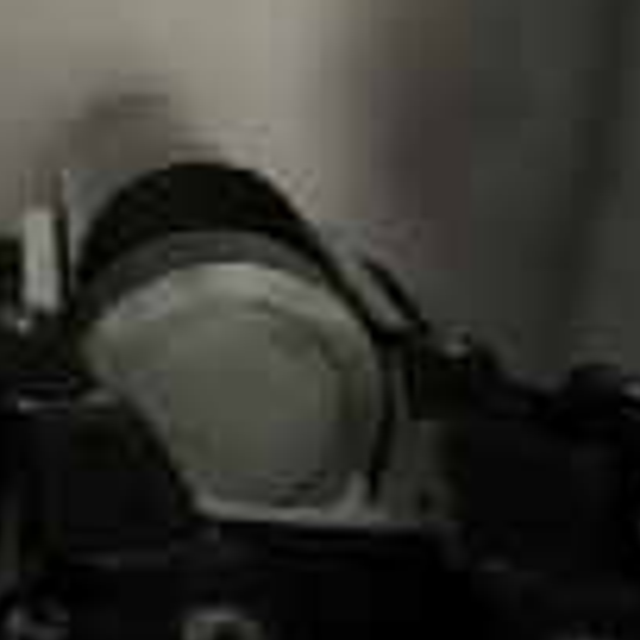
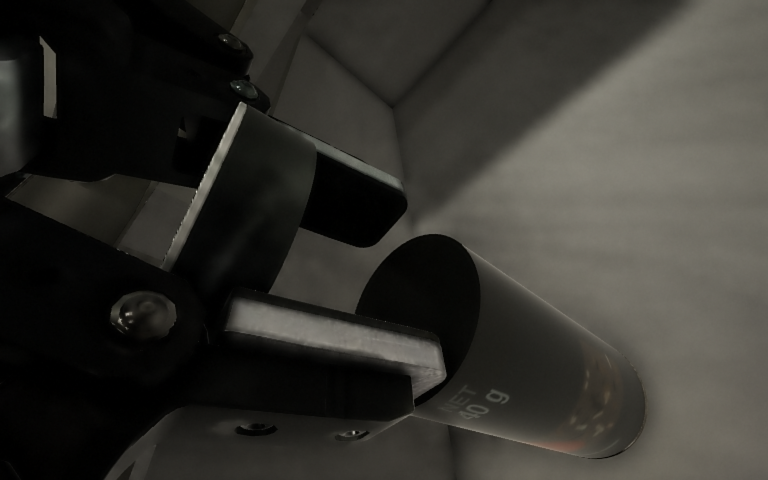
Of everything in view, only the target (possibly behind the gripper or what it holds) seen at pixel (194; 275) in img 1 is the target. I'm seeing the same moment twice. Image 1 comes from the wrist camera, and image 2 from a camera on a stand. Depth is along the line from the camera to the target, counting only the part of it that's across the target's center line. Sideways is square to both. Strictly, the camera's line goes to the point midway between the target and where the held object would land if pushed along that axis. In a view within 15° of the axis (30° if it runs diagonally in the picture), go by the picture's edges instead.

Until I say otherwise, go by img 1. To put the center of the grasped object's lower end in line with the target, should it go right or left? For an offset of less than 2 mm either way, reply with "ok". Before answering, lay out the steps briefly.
Leading end at x=203, y=366, target at x=194, y=275
Gap along the axis ≈ 35.0 mm
Pushed straight on, it lands at x=171, y=285
Its miss has a component of 25.5 px left
Scale that way ≈ 5.81 px/mm
Offset = 25.5 / 5.81 = 4.4 mm
Answer: Right

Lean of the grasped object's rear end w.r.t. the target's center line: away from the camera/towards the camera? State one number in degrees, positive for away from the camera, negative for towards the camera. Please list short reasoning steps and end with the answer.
Leading end at x=203, y=366
10 mm back along its center line: x=217, y=403
If it were straight, that would be at x=216, y=398
The difference has a component of 5.4 px away from the camera
At about 7.21 px/mm, that's 5.4 / 7.21 = 0.7 mm
Its rear end leans asin(0.7 / 10) = 4° that way, so its leading end points towards the camera
Answer: 4

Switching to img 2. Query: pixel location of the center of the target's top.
x=404, y=312

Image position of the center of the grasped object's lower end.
x=261, y=238

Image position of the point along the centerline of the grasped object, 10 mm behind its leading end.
x=205, y=216

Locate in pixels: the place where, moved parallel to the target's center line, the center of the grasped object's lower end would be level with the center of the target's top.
x=396, y=303

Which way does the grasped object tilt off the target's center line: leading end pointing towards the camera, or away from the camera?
Towards

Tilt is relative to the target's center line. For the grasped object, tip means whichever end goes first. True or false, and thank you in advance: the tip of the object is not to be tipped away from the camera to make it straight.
False
